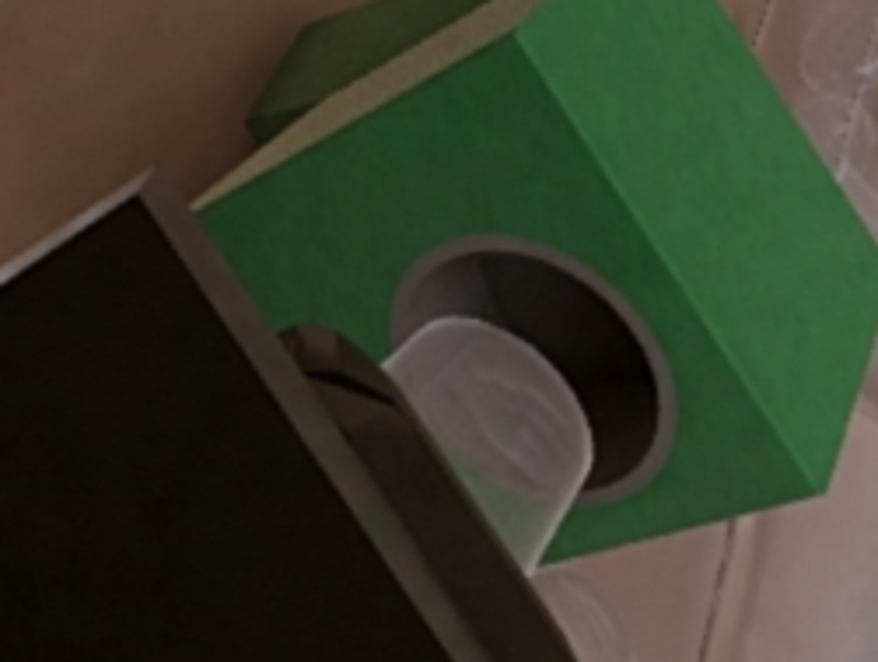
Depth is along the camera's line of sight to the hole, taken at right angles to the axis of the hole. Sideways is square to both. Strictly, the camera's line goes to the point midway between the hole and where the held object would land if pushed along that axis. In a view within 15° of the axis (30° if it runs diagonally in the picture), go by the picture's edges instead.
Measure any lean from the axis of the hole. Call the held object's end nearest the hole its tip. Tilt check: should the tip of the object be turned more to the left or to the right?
left

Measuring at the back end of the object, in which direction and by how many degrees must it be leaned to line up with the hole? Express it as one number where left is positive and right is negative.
-3°

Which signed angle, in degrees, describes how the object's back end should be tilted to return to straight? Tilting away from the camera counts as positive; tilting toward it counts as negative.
-9°

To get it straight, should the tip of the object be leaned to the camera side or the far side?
Lean it 9° to the far side.

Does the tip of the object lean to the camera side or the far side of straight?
It leans to the camera side, by 9°.

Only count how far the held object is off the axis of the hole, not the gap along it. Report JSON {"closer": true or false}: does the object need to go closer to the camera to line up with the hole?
{"closer": true}

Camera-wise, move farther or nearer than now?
Nearer
